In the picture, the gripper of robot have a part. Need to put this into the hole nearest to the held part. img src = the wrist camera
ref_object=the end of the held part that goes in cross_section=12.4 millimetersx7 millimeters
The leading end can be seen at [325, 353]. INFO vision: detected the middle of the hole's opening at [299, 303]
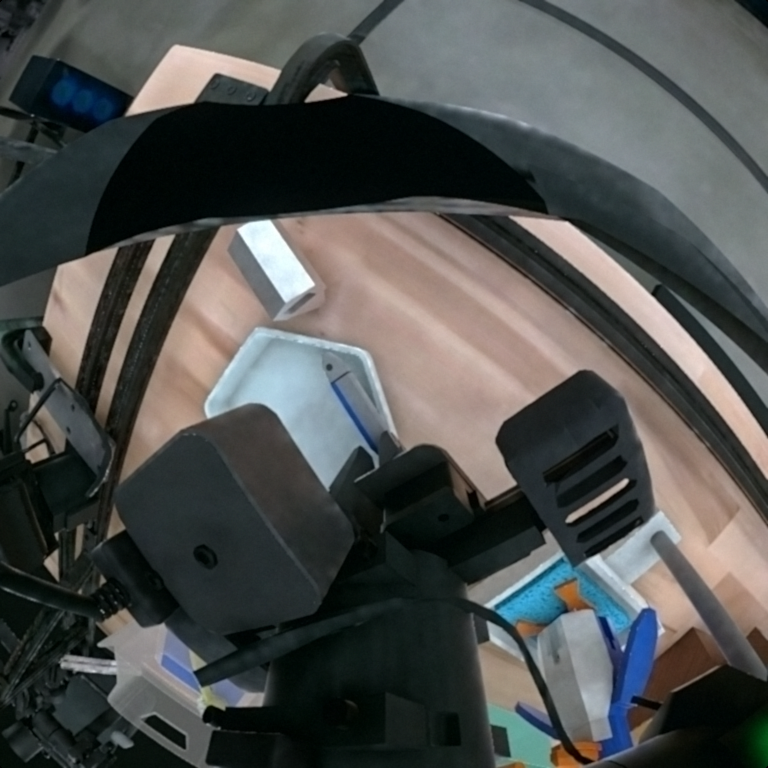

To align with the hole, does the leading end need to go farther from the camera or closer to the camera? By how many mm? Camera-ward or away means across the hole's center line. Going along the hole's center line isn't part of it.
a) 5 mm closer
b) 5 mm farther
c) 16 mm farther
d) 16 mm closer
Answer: a
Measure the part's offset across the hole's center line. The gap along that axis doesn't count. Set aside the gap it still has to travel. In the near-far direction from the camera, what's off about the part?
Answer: It's too far from the camera.
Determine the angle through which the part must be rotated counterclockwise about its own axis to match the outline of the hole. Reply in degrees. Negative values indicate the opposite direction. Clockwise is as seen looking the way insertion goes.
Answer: +2
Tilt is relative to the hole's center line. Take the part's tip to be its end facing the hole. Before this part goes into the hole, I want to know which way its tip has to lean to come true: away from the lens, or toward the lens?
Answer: Toward the lens
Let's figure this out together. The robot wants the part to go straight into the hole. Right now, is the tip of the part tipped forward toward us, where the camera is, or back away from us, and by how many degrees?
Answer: Back away from us, 5 degrees.
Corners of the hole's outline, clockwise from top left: [281, 314], [308, 292], [317, 293], [292, 314]
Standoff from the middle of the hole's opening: 28 mm
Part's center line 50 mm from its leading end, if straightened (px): [380, 431]
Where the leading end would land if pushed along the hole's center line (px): [295, 309]
